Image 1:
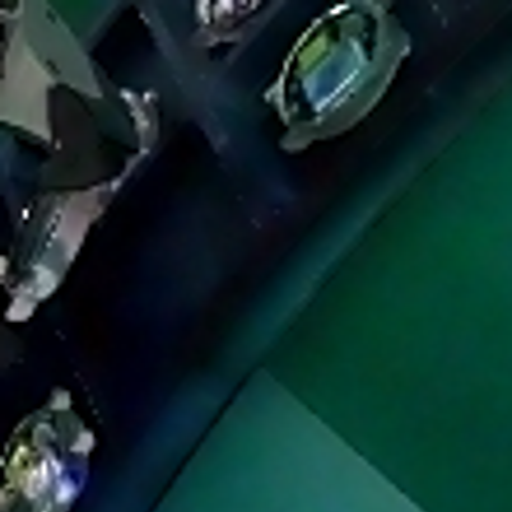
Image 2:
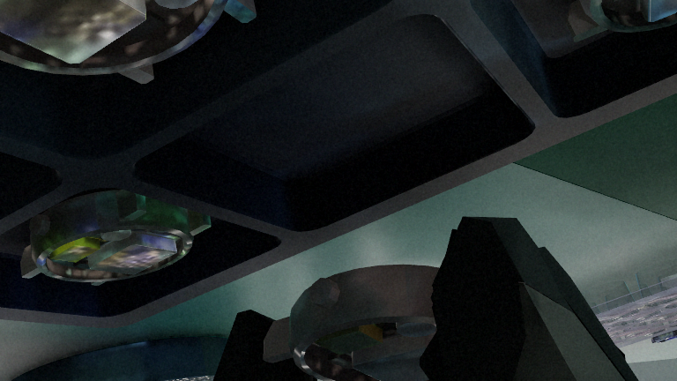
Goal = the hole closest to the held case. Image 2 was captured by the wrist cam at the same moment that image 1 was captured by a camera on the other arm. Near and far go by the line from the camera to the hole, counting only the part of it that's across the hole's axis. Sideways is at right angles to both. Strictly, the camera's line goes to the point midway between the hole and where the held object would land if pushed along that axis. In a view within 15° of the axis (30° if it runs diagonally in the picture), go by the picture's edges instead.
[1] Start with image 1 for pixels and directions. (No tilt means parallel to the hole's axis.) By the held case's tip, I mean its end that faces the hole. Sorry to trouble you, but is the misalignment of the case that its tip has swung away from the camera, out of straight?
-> No
